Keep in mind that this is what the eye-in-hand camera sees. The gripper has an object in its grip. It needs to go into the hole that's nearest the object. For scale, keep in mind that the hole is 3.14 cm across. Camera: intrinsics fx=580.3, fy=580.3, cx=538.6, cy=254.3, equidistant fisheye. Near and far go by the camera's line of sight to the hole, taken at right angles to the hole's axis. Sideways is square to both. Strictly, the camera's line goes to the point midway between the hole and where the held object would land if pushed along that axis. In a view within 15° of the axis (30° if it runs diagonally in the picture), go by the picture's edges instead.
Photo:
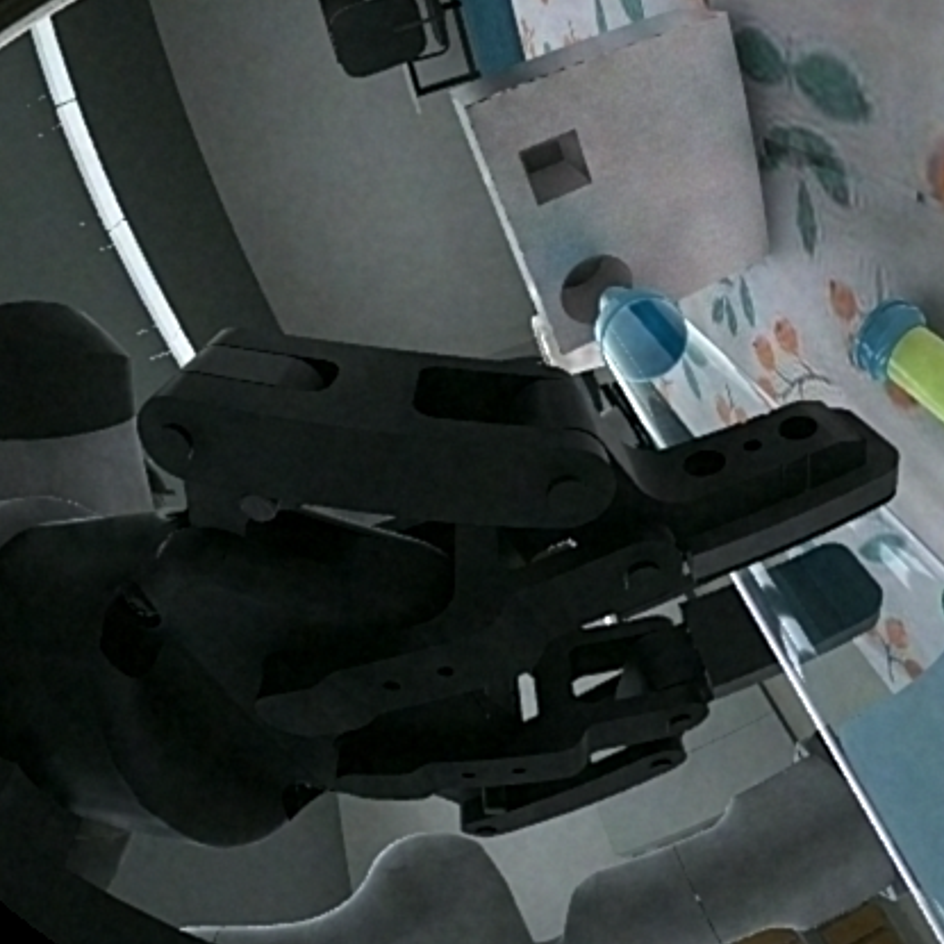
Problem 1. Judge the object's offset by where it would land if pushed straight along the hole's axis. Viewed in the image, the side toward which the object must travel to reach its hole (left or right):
Left

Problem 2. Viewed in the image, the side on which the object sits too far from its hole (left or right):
Right

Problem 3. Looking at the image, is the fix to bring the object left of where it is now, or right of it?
The fix is to bring it left.

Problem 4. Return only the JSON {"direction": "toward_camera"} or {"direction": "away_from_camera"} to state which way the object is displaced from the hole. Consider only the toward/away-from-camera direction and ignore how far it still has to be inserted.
{"direction": "away_from_camera"}

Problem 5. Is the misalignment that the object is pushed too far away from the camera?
Yes

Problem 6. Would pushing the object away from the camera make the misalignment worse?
Yes

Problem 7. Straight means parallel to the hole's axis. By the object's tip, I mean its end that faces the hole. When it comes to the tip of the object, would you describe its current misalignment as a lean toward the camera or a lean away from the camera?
Away

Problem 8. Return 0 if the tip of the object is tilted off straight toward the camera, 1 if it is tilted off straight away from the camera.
1
